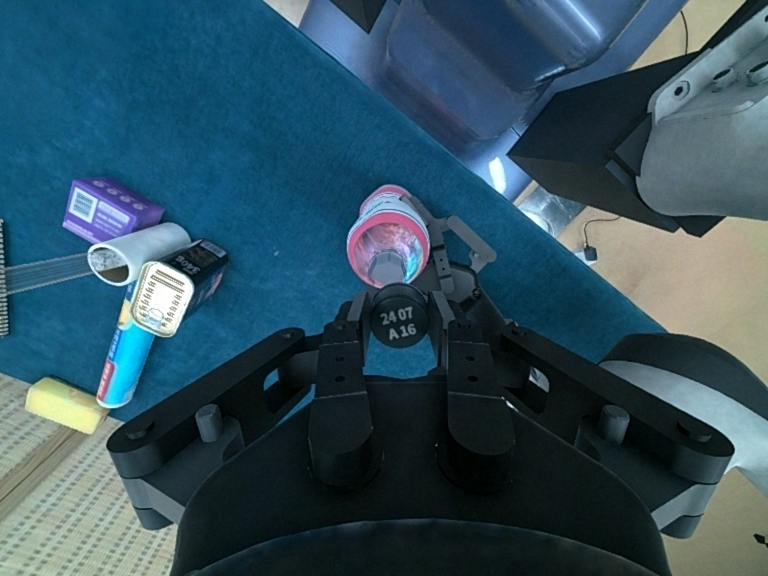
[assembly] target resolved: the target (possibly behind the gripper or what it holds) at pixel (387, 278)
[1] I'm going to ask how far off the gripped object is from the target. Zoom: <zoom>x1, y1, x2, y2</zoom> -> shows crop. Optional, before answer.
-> <zoom>350, 250, 470, 370</zoom>
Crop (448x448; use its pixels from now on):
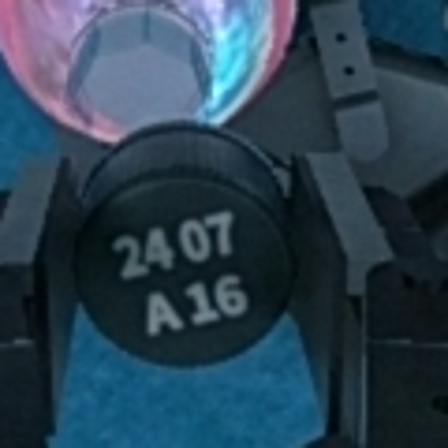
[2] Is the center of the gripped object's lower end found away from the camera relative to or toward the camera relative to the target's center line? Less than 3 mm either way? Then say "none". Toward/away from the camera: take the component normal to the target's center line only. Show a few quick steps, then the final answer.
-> Leading end at (182, 218), target at (139, 106)
Gap along the axis ≈ 30.0 mm
Pushed straight on, it lands at (177, 129)
Its miss has a component of 23.7 px away from the camera
Scale that way ≈ 5.26 px/mm
Offset = 23.7 / 5.26 = 4.5 mm
Final answer: away
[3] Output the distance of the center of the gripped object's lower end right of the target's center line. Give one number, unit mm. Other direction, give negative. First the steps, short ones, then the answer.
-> Leading end at (182, 218), target at (139, 106)
Gap along the axis ≈ 30.0 mm
Pushed straight on, it lands at (177, 129)
Its miss has a component of 37.1 px right
Scale that way ≈ 5.82 px/mm
Offset = 37.1 / 5.82 = 6.4 mm
Final answer: 6.4
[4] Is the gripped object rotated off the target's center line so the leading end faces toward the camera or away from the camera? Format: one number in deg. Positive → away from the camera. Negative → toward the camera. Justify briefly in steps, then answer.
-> If it were straight, the gripped object would be seen about 31° from end-on
It's seen about 24° from end-on
Its rear end leans 31 - 24 = 7° toward the camera, so its leading end points away from the camera
Final answer: 7
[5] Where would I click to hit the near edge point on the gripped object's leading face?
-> (181, 118)
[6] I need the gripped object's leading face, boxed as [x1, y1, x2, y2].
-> [77, 119, 287, 311]
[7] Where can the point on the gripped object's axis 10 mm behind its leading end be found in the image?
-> (183, 247)
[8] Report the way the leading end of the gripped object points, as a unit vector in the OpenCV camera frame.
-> [0.03, -0.34, 0.94]
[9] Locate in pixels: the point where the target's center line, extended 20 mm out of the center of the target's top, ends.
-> (138, 160)
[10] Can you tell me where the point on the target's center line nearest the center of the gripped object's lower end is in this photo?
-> (138, 192)
